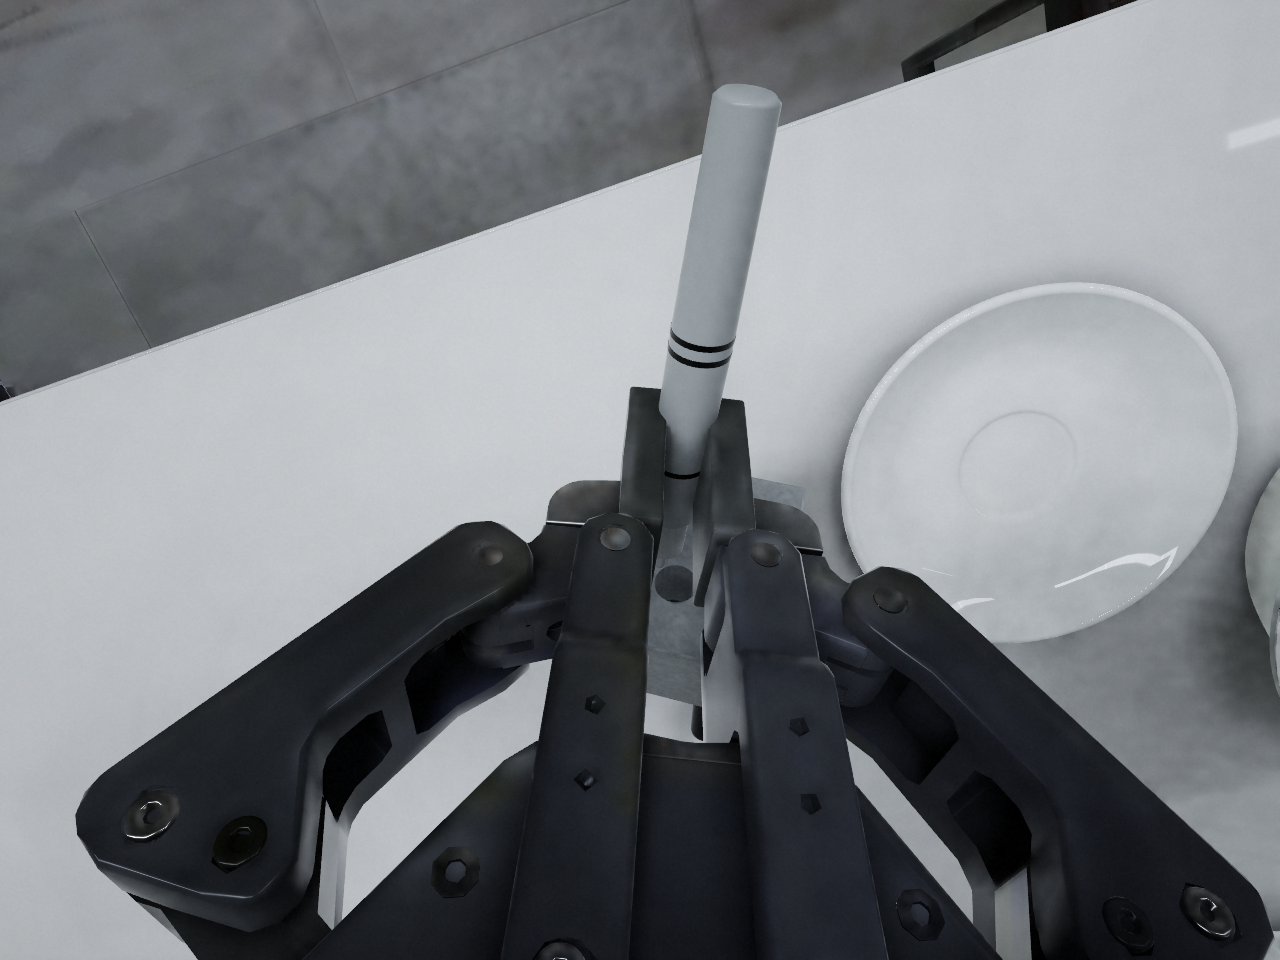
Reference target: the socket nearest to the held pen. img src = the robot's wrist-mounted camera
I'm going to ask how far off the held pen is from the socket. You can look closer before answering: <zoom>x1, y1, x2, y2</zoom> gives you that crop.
<zoom>550, 440, 760, 650</zoom>
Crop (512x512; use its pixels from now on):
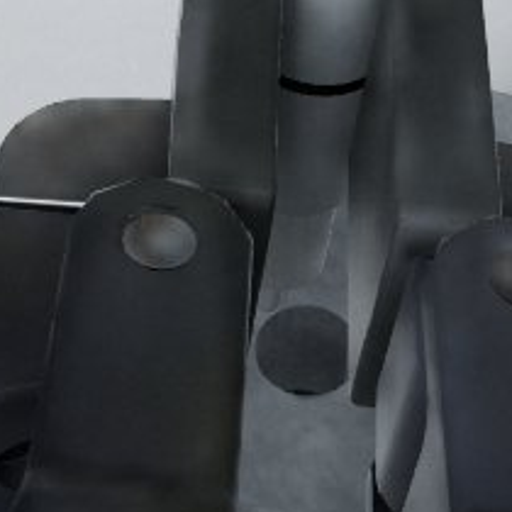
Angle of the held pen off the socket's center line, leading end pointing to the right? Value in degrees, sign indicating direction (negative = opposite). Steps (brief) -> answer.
Leading end at [264, 307]
30 mm back along its center line: [305, 73]
If it were straight, that would be at [277, 117]
The difference has a component of 24.5 px to the right
At about 11.94 px/mm, that's 24.5 / 11.94 = 2.1 mm
Its tail end leans asin(2.1 / 30) = 4° that way, so its leading end points to the left
Final answer: -4
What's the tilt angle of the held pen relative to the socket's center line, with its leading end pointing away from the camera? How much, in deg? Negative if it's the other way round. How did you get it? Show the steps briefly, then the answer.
If it were straight, the held pen would be seen about 31° from end-on
It's seen about 42° from end-on
Its tail end leans 42 - 31 = 11° further from the camera, so its leading end points nearer to the camera
Final answer: -11
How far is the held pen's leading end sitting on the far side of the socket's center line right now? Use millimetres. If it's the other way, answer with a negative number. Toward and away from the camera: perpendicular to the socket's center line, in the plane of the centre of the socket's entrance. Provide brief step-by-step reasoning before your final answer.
Leading end at [264, 307], socket at [306, 350]
Gap along the axis ≈ 6.2 mm
Pushed straight in, it lands at [262, 340]
Its miss has a component of 5.4 px further from the camera
Scale that way ≈ 8.83 px/mm
Offset = 5.4 / 8.83 = 0.6 mm
Final answer: 0.6
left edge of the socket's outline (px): [254, 345]
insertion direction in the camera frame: [-0.01, 0.62, 0.79]
